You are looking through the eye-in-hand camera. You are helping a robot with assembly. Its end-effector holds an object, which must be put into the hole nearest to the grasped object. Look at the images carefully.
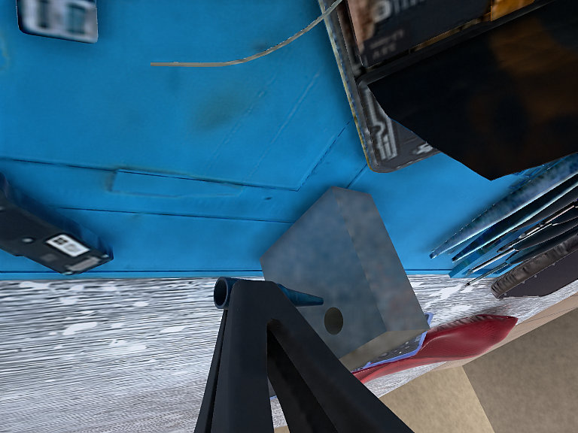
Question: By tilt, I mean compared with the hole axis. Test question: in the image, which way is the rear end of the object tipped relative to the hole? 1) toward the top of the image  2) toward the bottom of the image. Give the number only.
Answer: 1
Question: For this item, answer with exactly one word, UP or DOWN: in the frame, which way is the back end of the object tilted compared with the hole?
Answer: UP
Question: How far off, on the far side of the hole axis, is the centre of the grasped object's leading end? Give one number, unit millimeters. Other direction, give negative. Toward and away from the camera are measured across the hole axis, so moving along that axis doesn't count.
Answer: 4
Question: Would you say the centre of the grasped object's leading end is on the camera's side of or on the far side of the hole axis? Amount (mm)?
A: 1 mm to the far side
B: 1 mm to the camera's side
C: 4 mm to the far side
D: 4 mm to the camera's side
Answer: C
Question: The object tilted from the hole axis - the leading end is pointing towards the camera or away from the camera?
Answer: towards
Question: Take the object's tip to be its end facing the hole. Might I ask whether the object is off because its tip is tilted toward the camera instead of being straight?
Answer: Yes
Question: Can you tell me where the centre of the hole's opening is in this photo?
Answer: (333, 320)
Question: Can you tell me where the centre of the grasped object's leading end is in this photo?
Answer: (322, 301)
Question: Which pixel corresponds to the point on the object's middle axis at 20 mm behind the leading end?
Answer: (275, 297)
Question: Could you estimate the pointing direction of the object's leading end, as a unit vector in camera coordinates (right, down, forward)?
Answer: [0.81, 0.18, 0.55]
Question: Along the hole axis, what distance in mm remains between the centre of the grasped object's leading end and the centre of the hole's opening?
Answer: 1 mm
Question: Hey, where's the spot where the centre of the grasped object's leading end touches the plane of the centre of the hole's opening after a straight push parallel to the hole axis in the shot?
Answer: (324, 301)
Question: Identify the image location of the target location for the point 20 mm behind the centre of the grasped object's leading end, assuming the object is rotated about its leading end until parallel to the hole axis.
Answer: (275, 301)
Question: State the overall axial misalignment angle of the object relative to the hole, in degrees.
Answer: 4
